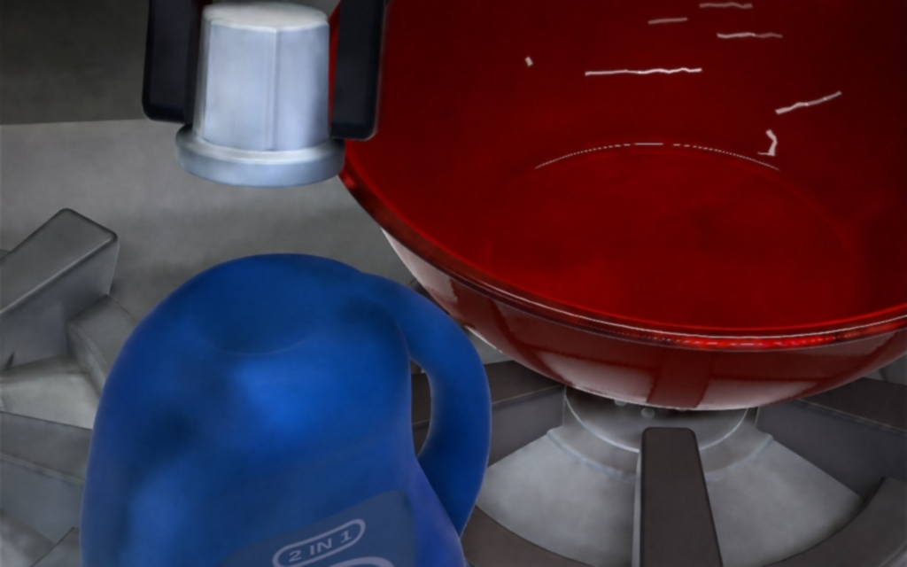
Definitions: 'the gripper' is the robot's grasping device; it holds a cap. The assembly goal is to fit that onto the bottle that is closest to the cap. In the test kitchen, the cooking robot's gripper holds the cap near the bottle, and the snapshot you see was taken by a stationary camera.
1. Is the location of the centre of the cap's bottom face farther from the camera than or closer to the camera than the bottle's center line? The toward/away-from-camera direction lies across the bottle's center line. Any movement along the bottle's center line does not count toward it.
farther
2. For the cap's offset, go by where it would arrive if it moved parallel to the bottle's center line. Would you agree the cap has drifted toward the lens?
No
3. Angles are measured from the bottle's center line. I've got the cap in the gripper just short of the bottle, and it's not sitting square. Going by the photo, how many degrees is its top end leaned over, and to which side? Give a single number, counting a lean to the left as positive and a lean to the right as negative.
-4.7°
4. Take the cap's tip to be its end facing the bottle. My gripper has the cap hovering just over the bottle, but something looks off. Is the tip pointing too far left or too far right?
Too far left.
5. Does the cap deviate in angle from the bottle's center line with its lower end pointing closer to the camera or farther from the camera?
closer
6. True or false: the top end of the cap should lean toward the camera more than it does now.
True
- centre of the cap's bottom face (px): [260, 163]
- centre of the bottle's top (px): [258, 304]
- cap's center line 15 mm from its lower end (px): [263, 69]
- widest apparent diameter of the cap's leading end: 169 px
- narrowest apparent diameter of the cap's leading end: 50 px
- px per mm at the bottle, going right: 6.2
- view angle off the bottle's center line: 47.9°
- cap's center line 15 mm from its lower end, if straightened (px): [256, 84]
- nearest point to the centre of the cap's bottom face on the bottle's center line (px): [252, 184]
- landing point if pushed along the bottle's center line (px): [266, 282]
